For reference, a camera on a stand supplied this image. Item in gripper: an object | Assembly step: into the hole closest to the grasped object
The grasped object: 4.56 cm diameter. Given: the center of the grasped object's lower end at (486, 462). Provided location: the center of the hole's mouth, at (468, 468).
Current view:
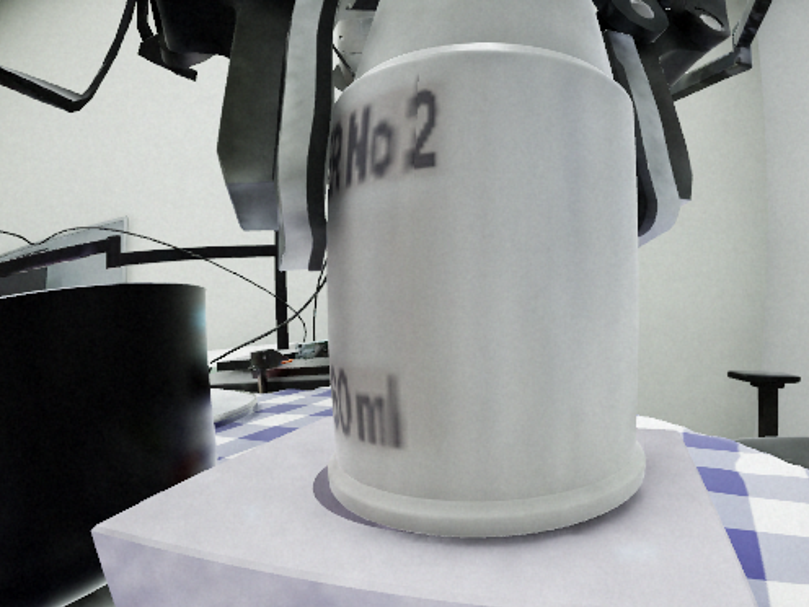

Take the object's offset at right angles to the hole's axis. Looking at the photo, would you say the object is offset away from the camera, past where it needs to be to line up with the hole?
No
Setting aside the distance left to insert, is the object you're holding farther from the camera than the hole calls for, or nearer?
Nearer
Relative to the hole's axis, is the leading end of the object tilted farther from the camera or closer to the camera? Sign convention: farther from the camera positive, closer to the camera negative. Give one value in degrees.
3.4
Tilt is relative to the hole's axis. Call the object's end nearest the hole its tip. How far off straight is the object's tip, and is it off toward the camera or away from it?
3.4°, away from the camera
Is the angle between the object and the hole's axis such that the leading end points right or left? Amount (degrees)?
Right, 0.7 deg
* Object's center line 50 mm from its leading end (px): (482, 112)
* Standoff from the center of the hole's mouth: 2 mm
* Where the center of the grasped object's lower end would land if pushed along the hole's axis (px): (486, 474)
